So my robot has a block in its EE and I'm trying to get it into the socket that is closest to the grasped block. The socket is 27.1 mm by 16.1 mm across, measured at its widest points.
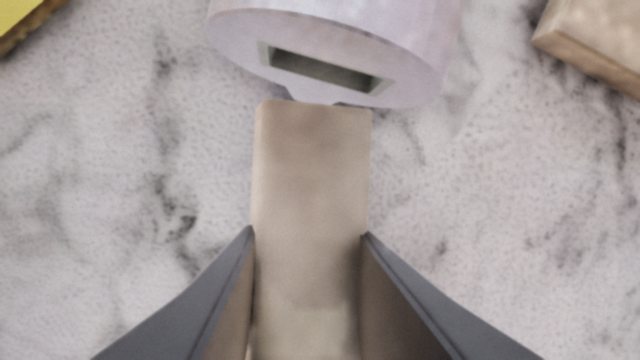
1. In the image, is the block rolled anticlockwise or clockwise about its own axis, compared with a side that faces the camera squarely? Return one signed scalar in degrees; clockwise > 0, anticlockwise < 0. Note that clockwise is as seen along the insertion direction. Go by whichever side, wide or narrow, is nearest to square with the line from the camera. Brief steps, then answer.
Across its leading end, its midline runs from (258,103) to (361,114)
Square to the camera, that would run from (258,105) to (365,111)
So it's rolled about 15° clockwise
Answer: 15

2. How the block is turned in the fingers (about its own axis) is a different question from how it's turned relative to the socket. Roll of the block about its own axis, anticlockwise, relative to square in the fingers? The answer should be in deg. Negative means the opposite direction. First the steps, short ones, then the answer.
Across its leading end, its midline runs from (258,103) to (361,114)
Square in the fingers, that would run from (258,105) to (364,112)
So it's rolled about 12° clockwise
Answer: -12

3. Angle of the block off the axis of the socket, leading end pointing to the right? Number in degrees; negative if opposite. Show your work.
Leading end at (312,108)
50 mm back along its center line: (302,319)
If it were straight, that would be at (260,313)
The difference has a component of 42.2 px to the right
At about 4.22 px/mm, that's 42.2 / 4.22 = 10.0 mm
Its back end leans asin(10.0 / 50) = 12° that way, so its leading end points to the left
Answer: -12

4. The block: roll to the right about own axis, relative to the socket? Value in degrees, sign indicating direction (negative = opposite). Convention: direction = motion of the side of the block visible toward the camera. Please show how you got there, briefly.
Across its leading end, its midline runs from (258,103) to (361,114)
Matched to the socket, that would run from (258,105) to (364,112)
So it's rolled about 11° to the right
Answer: 11
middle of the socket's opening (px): (323,72)
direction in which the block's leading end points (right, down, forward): [0.05, -1.00, 0.01]
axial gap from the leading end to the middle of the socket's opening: 9.7 mm
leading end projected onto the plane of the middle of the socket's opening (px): (322,69)
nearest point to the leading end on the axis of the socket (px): (313,110)
